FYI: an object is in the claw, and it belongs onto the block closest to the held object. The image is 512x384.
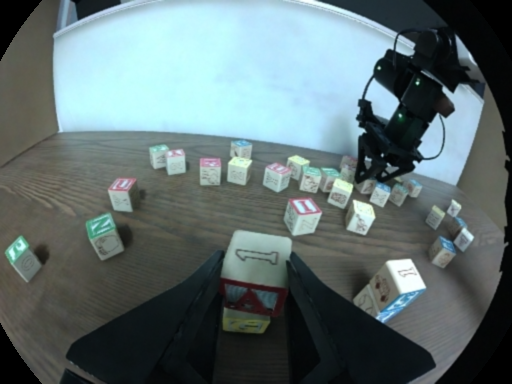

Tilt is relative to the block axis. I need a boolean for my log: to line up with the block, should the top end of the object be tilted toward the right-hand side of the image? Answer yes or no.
yes

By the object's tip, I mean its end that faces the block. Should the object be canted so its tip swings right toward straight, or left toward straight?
Left

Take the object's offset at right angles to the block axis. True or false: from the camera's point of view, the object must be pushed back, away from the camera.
True

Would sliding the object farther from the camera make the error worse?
No

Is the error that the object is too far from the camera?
No

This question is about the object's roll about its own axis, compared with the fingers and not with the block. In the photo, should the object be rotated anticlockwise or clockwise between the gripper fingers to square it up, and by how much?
It should be rotated 9° anticlockwise between the fingers.

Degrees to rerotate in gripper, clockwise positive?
-9°

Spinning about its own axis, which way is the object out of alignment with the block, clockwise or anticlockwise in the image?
It's out clockwise.

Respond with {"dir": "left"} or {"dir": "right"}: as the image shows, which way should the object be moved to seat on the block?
{"dir": "left"}

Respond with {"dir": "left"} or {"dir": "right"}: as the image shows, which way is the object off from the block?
{"dir": "right"}

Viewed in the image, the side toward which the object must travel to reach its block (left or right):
Left
